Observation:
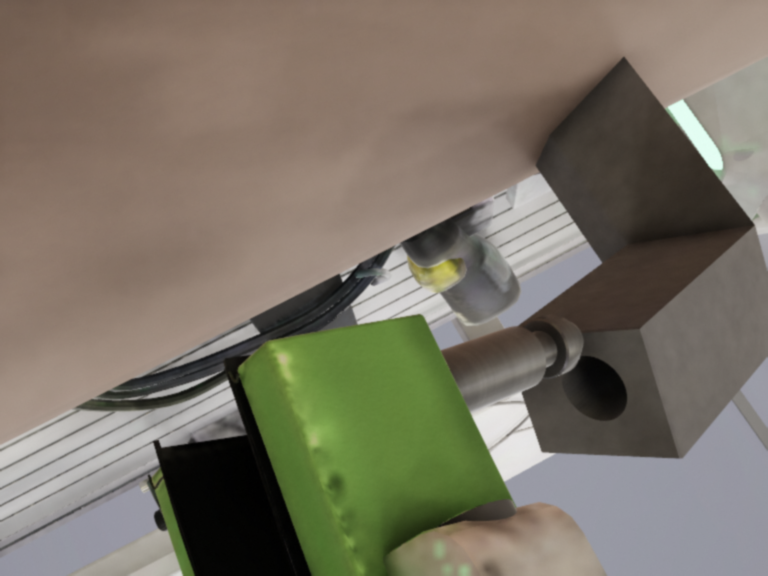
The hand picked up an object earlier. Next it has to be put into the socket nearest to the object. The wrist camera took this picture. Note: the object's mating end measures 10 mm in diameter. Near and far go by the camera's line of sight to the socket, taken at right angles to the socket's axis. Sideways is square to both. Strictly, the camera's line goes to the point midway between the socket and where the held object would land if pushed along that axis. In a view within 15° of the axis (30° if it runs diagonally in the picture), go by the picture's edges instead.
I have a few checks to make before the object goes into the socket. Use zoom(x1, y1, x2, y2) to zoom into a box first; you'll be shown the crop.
zoom(310, 166, 720, 576)
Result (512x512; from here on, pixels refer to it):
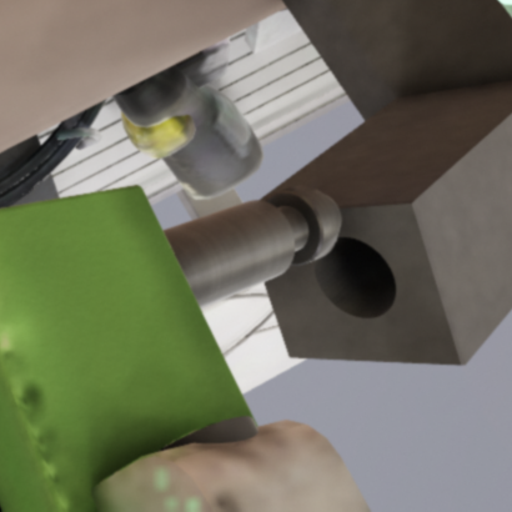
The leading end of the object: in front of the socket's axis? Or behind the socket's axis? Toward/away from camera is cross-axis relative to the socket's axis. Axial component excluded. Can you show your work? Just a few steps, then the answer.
Leading end at (322, 215), socket at (354, 278)
Gap along the axis ≈ 4.8 mm
Pushed straight in, it lands at (340, 201)
Its miss has a component of 41.2 px toward the viewer
Scale that way ≈ 5.54 px/mm
Offset = 41.2 / 5.54 = 7.4 mm
=> in front
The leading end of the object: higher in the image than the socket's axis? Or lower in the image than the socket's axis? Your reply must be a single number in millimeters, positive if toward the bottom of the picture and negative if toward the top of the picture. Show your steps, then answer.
Leading end at (322, 215), socket at (354, 278)
Gap along the axis ≈ 4.8 mm
Pushed straight in, it lands at (340, 201)
Its miss has a component of 67.1 px toward the top of the picture
Scale that way ≈ 7.38 px/mm
Offset = 67.1 / 7.38 = 9.1 mm
=> -9.1
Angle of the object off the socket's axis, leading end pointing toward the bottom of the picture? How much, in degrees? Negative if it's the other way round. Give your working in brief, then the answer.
Leading end at (322, 215)
20 mm back along its center line: (231, 250)
If it were straight, that would be at (239, 283)
The difference has a component of 29.5 px toward the top of the picture
At about 8.31 px/mm, that's 29.5 / 8.31 = 3.5 mm
Its tail end leans asin(3.5 / 20) = 10° that way, so its leading end points toward the bottom of the picture
=> 10
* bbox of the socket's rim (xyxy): [314, 237, 395, 318]
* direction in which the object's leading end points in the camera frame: [0.70, -0.17, 0.70]
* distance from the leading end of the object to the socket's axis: 11.7 mm
